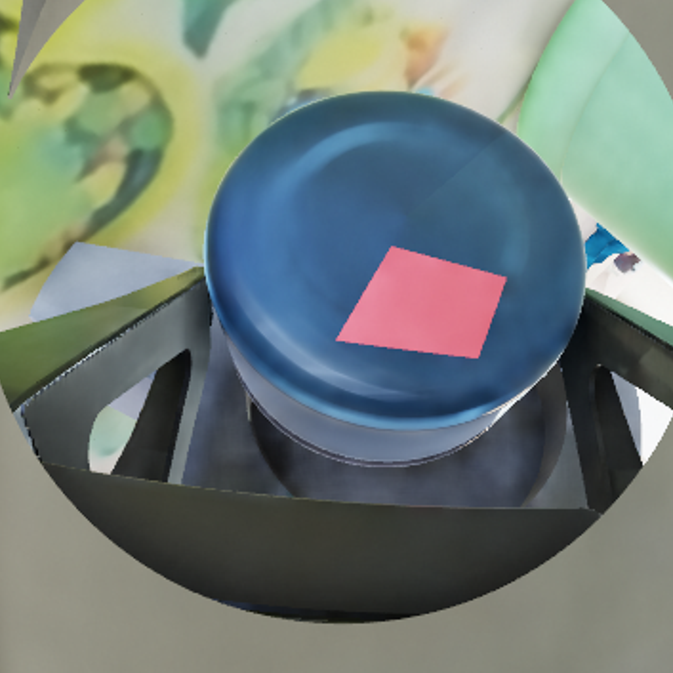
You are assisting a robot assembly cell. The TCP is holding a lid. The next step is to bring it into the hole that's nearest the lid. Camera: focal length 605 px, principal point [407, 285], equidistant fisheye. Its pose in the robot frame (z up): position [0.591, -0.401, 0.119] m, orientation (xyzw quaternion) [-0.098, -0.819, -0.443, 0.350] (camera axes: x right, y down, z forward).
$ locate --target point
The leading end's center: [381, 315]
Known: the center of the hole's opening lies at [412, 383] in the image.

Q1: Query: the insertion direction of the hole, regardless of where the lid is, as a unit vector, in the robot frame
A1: [0.01, 1.00, 0.00]
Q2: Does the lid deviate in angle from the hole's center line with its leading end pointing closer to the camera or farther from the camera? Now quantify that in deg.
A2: 8 degrees farther
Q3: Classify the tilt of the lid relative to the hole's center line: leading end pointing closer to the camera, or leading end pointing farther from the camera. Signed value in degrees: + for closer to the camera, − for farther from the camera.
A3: -8
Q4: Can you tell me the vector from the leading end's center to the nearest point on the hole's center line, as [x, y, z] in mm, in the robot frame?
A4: [3.0, 0.0, 15.7]
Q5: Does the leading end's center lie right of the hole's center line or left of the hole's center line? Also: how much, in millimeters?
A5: 11.1 mm left
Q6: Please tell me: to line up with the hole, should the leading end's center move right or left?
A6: Right
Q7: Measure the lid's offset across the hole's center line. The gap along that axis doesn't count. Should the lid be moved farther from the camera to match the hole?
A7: No
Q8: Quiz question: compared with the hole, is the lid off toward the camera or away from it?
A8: Away from it
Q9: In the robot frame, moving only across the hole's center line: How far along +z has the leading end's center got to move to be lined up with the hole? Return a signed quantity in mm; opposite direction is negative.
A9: 15.7
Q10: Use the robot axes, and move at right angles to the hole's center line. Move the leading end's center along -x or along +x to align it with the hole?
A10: +x
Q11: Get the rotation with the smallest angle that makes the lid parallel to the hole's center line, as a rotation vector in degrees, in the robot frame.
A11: [6, 0, -6]
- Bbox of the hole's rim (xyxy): [246, 255, 566, 546]
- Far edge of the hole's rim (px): [443, 262]
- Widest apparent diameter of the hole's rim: 326 px
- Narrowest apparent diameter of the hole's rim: 285 px
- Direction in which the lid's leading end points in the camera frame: [-0.15, 0.47, 0.87]
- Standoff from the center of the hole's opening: 6.2 mm
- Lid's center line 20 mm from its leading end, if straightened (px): [393, 261]
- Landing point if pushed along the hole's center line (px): [378, 330]
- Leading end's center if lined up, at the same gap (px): [417, 370]
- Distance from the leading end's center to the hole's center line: 16.0 mm
